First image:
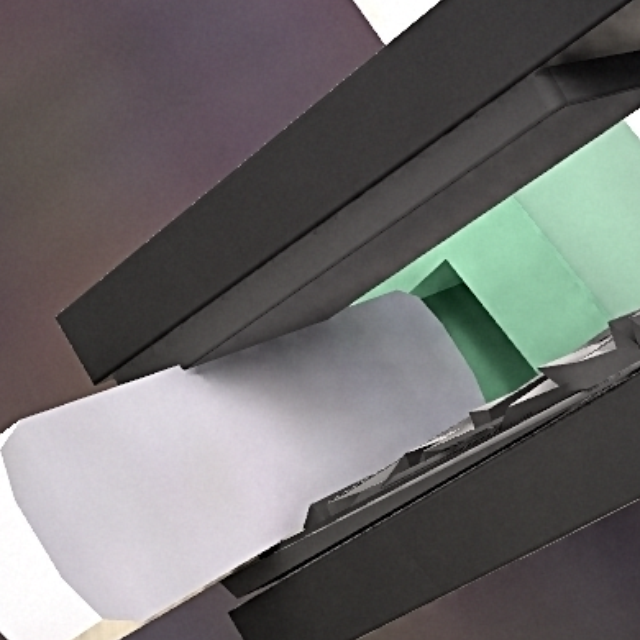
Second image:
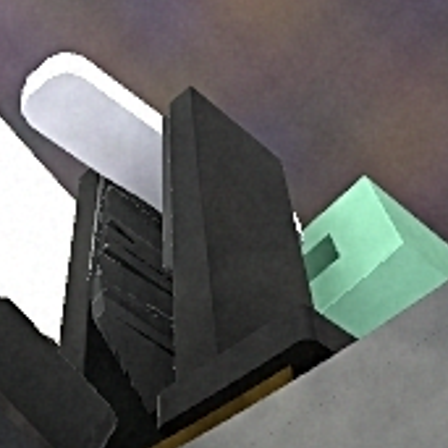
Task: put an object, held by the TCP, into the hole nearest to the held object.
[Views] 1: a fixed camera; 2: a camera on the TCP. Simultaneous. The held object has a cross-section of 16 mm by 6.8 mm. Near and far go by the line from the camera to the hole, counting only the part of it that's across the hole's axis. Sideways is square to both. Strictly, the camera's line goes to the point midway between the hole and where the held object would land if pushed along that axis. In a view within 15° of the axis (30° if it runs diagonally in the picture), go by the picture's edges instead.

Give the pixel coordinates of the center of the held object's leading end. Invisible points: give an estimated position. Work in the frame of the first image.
x=432, y=365
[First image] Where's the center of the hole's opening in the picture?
x=469, y=351
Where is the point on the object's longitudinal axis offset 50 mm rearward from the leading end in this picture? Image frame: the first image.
x=193, y=476
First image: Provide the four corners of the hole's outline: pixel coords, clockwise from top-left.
x=388, y=311, x=446, y=258, x=553, y=393, x=493, y=443
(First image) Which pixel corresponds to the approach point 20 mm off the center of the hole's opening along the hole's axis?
x=389, y=390
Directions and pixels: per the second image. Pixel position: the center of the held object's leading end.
x=284, y=250
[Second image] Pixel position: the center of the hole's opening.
x=306, y=269
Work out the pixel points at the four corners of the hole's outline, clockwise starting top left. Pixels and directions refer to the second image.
x=273, y=280, x=329, y=233, x=340, y=256, x=282, y=305
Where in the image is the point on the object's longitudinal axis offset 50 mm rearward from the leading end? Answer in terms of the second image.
x=129, y=143
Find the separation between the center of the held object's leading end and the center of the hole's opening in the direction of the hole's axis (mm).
8 mm
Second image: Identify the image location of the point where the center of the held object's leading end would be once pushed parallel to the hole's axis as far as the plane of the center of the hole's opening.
x=307, y=267
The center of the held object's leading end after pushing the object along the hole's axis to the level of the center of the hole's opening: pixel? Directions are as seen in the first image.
x=464, y=349
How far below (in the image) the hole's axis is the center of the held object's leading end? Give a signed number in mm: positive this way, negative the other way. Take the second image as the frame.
-1
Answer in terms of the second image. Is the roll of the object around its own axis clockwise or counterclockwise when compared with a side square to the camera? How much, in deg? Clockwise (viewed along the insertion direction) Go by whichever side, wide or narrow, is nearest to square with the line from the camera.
Clockwise, 29°
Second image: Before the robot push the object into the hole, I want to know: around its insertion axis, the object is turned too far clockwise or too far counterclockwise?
Too far clockwise
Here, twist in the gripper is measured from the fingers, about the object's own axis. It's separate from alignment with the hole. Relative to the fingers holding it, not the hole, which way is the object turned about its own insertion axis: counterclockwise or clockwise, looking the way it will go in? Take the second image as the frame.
Counterclockwise
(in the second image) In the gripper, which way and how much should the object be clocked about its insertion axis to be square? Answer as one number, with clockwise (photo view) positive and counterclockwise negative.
2°
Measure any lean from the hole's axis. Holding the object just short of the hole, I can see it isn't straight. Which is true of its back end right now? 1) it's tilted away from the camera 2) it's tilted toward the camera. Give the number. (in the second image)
2
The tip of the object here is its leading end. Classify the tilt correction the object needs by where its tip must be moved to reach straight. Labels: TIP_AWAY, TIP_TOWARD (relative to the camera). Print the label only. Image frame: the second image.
TIP_TOWARD
